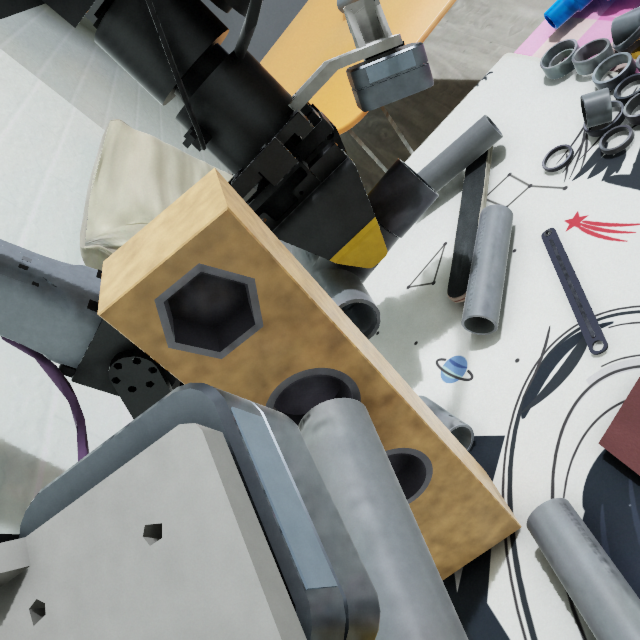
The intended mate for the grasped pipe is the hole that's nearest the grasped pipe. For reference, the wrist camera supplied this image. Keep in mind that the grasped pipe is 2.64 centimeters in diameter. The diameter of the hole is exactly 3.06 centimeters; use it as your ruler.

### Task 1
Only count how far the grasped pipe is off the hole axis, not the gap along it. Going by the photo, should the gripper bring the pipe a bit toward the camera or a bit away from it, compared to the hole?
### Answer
A bit toward the camera, 2.6 mm.

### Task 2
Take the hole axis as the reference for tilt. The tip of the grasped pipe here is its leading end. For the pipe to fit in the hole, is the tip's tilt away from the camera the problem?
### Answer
No

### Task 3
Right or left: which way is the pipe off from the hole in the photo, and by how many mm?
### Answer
Right, 4.7 mm
